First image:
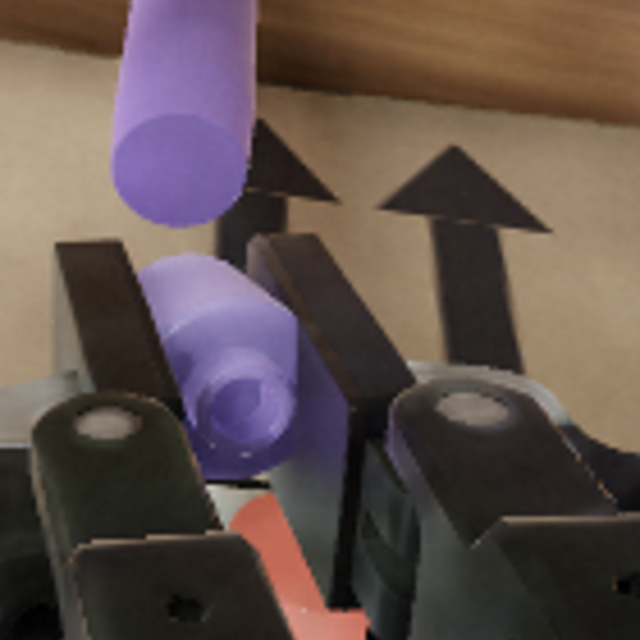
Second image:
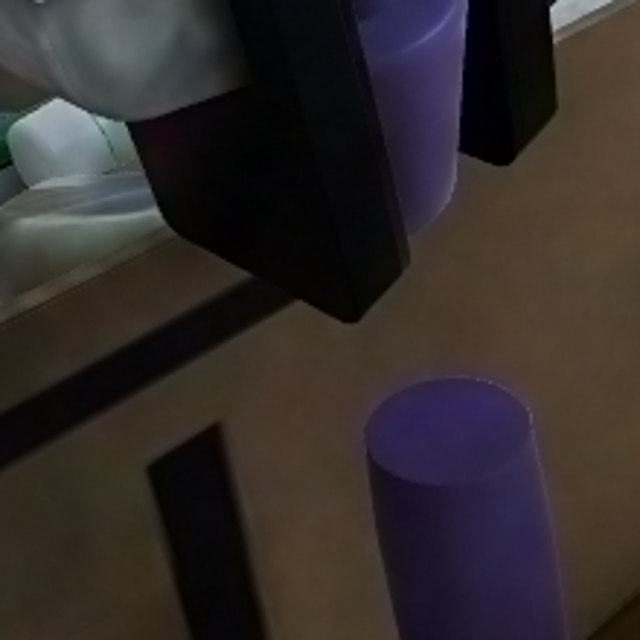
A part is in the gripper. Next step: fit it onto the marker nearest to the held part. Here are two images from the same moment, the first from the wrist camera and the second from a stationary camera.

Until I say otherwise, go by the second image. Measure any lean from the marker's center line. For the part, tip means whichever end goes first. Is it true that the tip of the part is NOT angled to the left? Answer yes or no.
no
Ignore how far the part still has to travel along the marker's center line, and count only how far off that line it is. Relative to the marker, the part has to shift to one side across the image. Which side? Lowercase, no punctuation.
right
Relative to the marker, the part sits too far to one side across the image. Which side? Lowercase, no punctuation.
left
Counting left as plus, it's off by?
3.9 mm
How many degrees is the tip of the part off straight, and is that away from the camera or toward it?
23°, away from the camera
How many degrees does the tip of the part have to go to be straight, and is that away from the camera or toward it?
23°, toward the camera
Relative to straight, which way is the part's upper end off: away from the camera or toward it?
Its upper end is off toward the camera.
